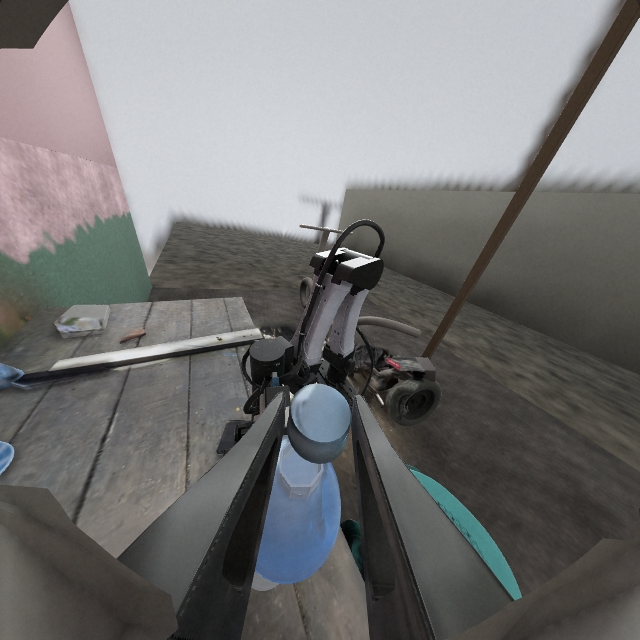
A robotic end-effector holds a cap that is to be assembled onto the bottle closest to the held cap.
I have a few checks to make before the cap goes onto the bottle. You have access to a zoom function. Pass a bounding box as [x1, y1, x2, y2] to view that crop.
[220, 360, 380, 520]
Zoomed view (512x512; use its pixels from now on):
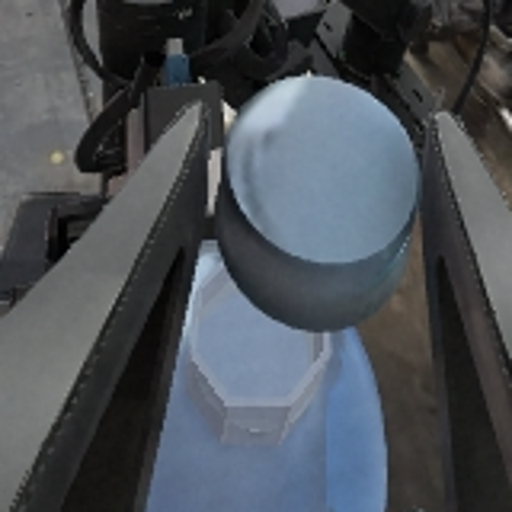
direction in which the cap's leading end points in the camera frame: [-0.15, 0.79, 0.60]
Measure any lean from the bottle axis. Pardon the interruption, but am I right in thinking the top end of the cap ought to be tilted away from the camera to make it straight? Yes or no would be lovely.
Yes
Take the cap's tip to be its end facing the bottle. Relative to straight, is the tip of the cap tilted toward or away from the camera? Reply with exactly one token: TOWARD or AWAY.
AWAY
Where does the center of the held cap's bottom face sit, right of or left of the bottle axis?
right
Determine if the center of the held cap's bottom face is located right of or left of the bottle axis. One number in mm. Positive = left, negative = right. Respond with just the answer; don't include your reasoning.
-3.8
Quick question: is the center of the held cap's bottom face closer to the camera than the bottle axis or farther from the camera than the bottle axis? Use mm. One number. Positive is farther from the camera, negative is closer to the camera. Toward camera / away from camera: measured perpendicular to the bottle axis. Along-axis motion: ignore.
4.4
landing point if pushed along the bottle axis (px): [288, 301]
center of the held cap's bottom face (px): [312, 215]
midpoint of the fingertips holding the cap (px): [317, 130]
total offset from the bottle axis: 5.8 mm
